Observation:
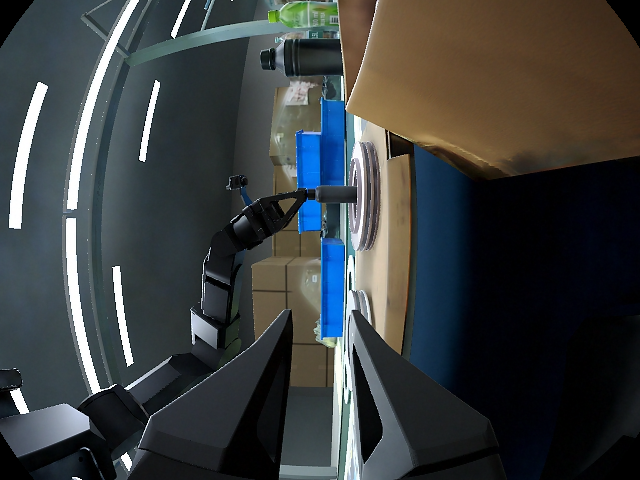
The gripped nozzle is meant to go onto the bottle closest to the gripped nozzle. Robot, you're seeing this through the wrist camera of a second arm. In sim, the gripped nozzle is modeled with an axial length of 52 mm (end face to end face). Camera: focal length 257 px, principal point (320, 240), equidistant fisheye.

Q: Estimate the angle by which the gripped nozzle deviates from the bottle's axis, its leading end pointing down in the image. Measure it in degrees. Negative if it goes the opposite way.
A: +3
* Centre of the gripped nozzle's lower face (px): (306, 195)
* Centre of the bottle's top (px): (307, 194)
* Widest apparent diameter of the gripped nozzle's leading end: 14 px
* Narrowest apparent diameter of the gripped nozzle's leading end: 2 px
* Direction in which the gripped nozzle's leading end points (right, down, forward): [0.99, 0.07, -0.09]
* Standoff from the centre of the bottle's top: 3 mm
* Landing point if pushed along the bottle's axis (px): (308, 195)
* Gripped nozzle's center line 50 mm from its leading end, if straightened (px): (279, 195)
